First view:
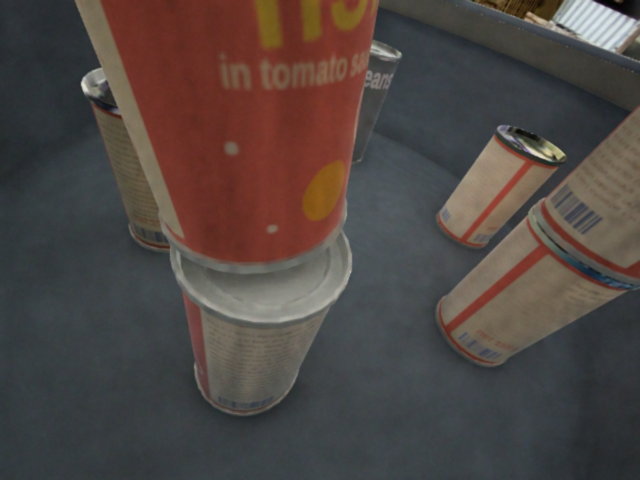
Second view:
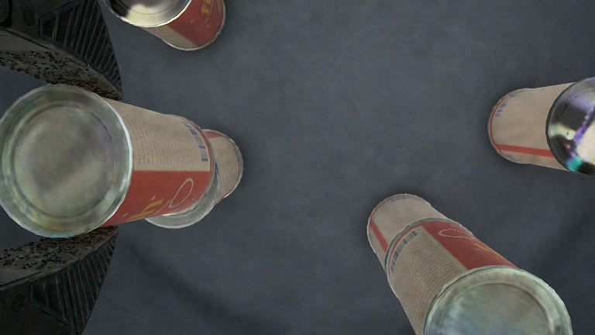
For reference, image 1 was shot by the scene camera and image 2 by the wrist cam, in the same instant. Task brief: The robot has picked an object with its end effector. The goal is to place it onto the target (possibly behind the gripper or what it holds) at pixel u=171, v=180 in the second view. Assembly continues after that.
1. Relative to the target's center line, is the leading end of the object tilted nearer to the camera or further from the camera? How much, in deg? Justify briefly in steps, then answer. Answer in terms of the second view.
Leading end at (167, 164)
50 mm back along its center line: (116, 163)
If it were straight, that would be at (131, 175)
The difference has a component of 10.1 px further from the camera
At about 2.41 px/mm, that's 10.1 / 2.41 = 4.2 mm
Its tail end leans asin(4.2 / 50) = 5° that way, so its leading end points nearer to the camera
Answer: nearer, 5°
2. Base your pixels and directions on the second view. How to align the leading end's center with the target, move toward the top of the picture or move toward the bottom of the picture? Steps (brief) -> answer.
Leading end at (167, 164), target at (171, 180)
Gap along the axis ≈ 6.6 mm
Pushed straight on, it lands at (171, 163)
Its miss has a component of 15.8 px toward the top of the picture
Scale that way ≈ 1.93 px/mm
Offset = 15.8 / 1.93 = 8.2 mm
Answer: down
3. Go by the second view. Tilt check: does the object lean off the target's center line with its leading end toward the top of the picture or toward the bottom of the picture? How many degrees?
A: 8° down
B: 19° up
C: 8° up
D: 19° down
A
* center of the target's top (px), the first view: (268, 241)
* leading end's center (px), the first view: (258, 204)
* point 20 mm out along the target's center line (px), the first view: (277, 185)
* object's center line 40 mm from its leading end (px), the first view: (242, 38)
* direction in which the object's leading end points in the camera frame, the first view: [-0.08, 0.71, 0.70]
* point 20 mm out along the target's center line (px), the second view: (159, 185)
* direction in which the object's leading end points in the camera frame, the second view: [0.15, 0.01, 0.99]
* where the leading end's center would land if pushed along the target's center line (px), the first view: (256, 221)
